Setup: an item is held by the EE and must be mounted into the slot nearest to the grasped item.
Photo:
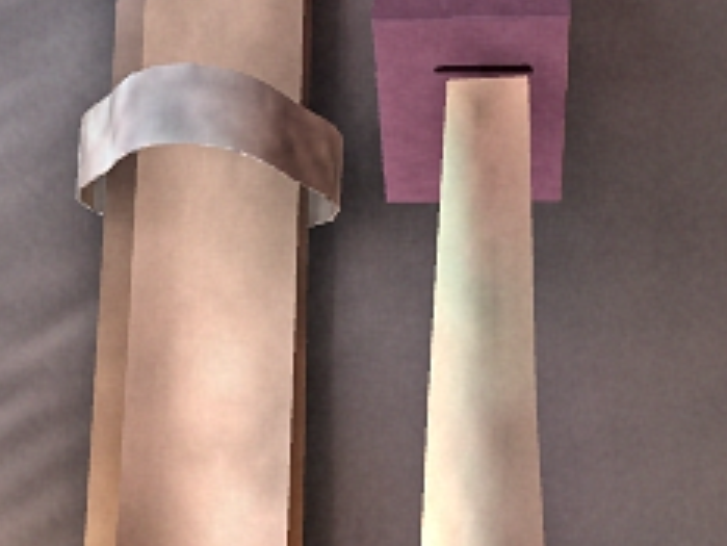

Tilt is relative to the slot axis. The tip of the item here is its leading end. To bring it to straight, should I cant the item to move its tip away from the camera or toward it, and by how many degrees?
Tip away from the camera, 5°

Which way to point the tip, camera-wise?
Away from the camera.

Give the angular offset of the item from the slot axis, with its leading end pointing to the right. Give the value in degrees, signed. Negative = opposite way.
0

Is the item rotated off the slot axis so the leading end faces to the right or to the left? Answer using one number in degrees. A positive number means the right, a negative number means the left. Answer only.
0
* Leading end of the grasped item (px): (487, 78)
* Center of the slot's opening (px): (483, 68)
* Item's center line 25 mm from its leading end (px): (486, 221)
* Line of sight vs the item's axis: 52 degrees
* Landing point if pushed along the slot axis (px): (487, 61)
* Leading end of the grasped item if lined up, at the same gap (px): (483, 85)
